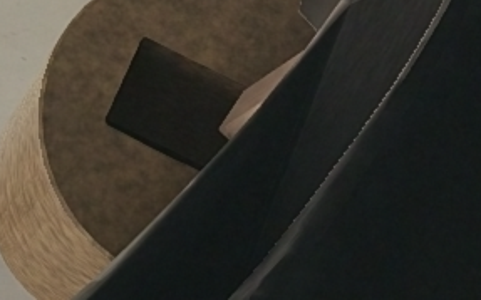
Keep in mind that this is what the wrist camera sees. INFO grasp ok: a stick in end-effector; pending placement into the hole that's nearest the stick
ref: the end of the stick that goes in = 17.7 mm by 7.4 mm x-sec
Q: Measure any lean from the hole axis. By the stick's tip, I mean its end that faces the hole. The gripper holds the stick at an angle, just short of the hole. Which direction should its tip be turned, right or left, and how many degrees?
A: Right, 11 degrees

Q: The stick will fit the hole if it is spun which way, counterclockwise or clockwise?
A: counterclockwise

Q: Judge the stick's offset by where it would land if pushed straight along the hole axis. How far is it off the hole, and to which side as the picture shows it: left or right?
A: 8.9 mm to the right

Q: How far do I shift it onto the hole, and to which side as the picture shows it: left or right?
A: 8.9 mm to the left

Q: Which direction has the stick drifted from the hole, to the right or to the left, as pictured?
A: It has drifted to the right.

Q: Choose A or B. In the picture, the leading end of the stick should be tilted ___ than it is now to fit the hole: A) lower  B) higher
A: B

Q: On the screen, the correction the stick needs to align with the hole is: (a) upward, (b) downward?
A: (a) upward

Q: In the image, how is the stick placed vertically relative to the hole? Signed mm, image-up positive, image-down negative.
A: -5.1 mm

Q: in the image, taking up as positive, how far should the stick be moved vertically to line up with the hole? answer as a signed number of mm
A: +5.1 mm
